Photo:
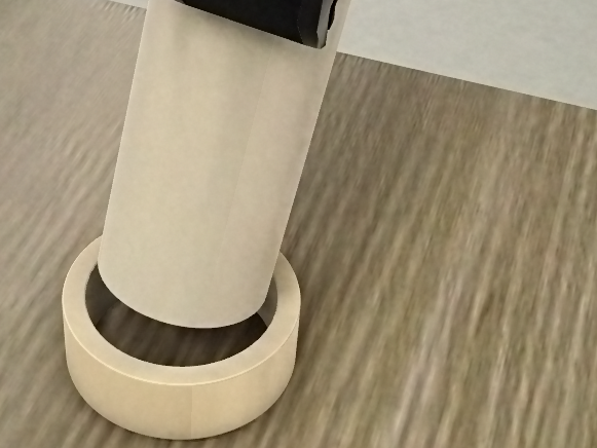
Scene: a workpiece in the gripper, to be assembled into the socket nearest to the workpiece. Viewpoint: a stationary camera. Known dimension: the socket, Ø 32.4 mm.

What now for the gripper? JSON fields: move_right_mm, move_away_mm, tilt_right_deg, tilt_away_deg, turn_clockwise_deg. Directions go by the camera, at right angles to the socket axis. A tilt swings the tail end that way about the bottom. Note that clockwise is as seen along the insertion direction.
{"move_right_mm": -0.2, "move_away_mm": -0.1, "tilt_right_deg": -11, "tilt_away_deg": -10, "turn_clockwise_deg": 0}
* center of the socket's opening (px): (181,292)
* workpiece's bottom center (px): (182,274)
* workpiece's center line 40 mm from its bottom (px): (233,63)
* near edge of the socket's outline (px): (181,366)
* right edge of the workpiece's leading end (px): (266,287)
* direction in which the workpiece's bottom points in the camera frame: [-0.22, 0.82, 0.53]
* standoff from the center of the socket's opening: 4.3 mm
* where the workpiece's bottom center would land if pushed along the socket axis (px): (182,292)
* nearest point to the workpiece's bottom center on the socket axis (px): (181,274)
